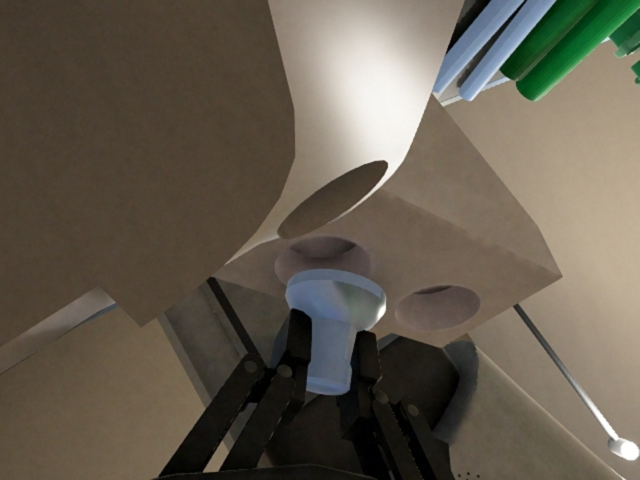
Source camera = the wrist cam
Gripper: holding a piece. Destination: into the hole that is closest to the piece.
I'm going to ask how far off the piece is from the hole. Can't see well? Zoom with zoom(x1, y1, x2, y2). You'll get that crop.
zoom(160, 160, 420, 420)
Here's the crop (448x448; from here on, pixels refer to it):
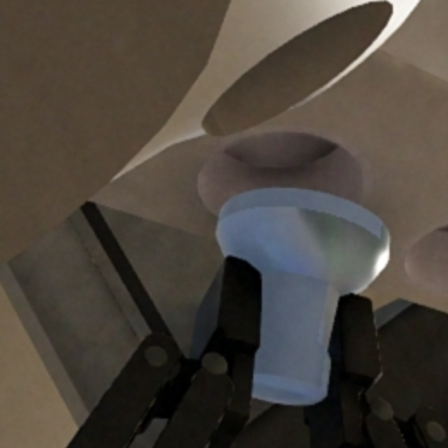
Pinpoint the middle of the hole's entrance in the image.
[280, 186]
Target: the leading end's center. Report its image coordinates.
[303, 230]
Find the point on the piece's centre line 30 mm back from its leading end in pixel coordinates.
[280, 377]
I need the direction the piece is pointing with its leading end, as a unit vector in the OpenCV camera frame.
[0.16, -0.83, 0.53]
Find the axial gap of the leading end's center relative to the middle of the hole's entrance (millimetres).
11 mm
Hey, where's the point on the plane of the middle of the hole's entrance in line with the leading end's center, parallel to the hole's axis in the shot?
[301, 186]
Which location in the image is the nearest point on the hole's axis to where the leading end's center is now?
[282, 230]
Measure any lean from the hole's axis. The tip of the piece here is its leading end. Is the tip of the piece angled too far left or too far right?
Too far right
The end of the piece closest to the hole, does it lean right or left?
It leans right.
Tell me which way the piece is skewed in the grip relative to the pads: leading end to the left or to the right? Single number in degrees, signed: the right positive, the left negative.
0
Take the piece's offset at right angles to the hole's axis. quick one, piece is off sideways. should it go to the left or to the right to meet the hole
to the left
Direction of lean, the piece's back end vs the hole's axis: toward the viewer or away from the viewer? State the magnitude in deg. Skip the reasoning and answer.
Away, 8°
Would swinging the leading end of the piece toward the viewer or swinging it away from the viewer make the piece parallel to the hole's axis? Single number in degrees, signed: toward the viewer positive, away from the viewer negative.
-8
